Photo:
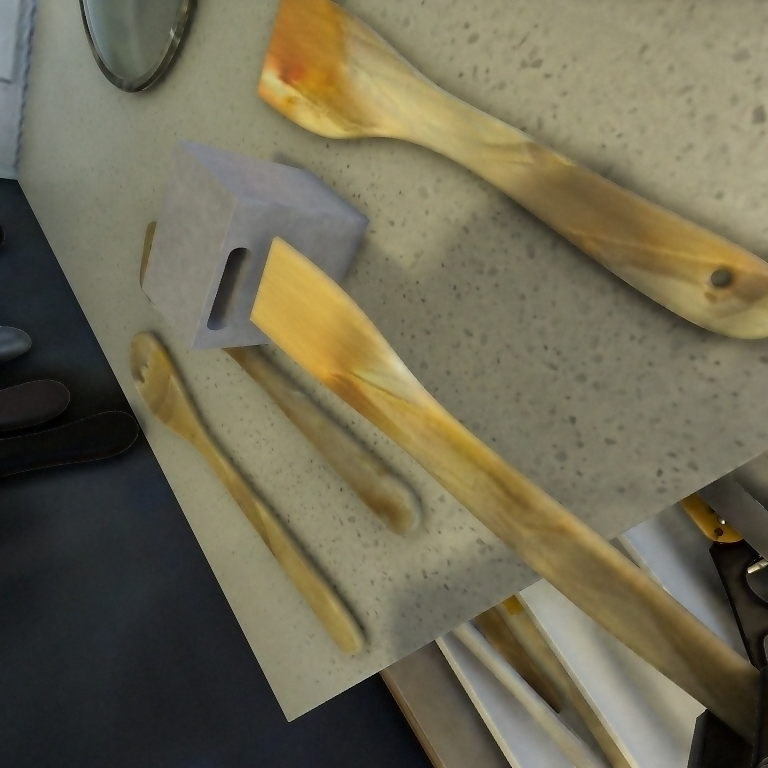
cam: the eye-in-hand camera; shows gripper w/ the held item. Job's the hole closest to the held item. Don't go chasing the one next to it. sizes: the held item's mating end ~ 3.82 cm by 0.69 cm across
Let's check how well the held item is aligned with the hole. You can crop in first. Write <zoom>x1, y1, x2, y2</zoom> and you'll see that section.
<zoom>130, 120, 590, 580</zoom>
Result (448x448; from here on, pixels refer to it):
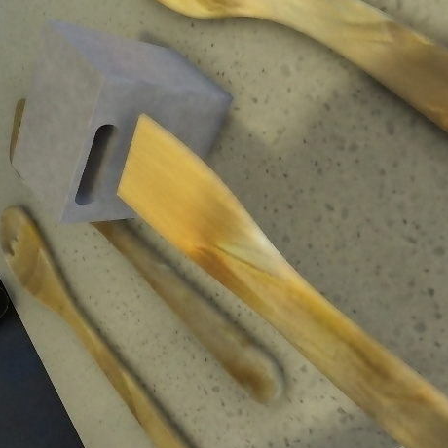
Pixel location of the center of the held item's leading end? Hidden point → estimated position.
[130, 155]
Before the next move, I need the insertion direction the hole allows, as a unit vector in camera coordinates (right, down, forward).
[-0.64, -0.65, 0.41]
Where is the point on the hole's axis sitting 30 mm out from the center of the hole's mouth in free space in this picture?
[132, 207]
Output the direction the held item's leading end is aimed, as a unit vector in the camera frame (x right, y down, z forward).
[-0.69, -0.58, 0.43]
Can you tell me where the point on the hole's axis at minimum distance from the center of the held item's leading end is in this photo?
[113, 185]
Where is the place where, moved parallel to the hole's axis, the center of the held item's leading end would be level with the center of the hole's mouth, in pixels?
[112, 136]
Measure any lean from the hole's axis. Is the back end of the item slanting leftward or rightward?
It slants rightward.
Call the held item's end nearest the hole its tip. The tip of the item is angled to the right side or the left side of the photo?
It is angled to the left side.
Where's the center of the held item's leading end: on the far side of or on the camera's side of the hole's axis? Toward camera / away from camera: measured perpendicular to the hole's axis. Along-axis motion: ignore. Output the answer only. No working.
Camera's side
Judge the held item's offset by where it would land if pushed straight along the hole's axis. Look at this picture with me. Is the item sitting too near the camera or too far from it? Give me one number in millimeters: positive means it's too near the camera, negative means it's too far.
+7.1 mm
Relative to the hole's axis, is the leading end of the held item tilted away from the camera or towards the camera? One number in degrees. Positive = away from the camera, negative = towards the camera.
2
